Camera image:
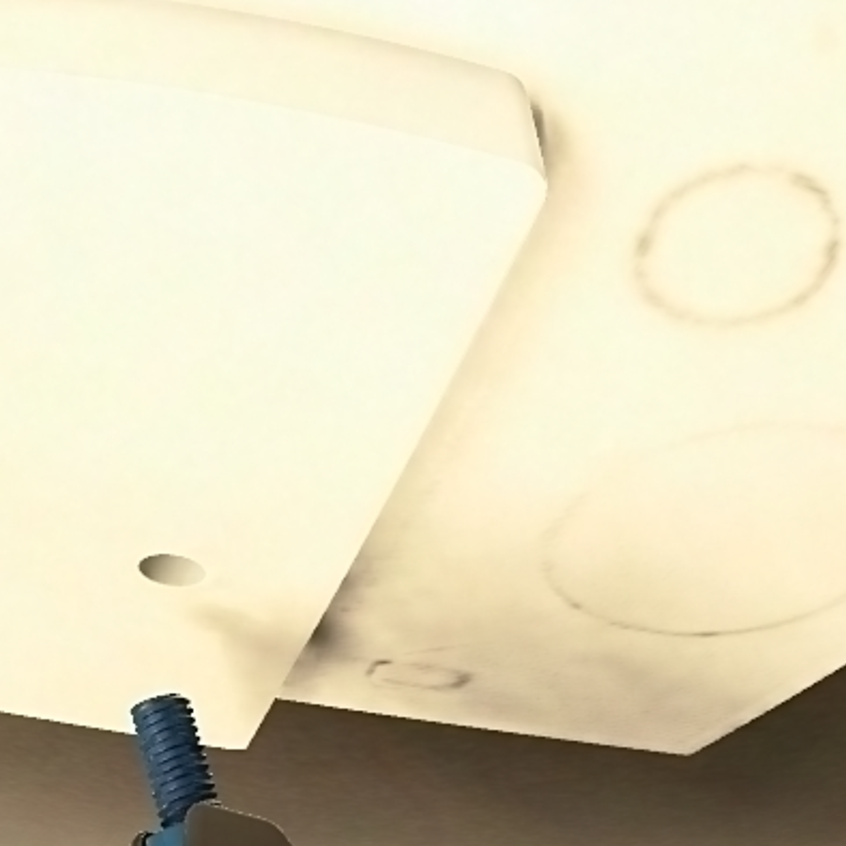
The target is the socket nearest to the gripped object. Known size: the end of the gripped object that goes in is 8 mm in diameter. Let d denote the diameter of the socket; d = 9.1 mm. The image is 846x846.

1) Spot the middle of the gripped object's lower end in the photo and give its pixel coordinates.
(159, 704)
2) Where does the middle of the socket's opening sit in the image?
(172, 571)
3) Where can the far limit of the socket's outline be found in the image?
(169, 586)
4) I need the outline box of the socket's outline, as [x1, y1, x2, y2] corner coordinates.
[139, 555, 205, 587]
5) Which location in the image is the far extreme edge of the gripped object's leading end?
(158, 714)
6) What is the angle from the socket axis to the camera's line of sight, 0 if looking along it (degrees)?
62 degrees
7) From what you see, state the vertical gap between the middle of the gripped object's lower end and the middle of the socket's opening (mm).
18.0 mm
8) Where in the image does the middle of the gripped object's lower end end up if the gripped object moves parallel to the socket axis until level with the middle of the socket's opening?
(177, 584)
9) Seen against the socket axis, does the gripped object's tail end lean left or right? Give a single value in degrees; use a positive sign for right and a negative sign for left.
+23
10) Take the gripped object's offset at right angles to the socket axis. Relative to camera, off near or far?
Far
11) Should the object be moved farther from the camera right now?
No
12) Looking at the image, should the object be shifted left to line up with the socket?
Yes
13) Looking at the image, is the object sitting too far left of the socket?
No
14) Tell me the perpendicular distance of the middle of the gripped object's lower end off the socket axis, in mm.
3.6 mm
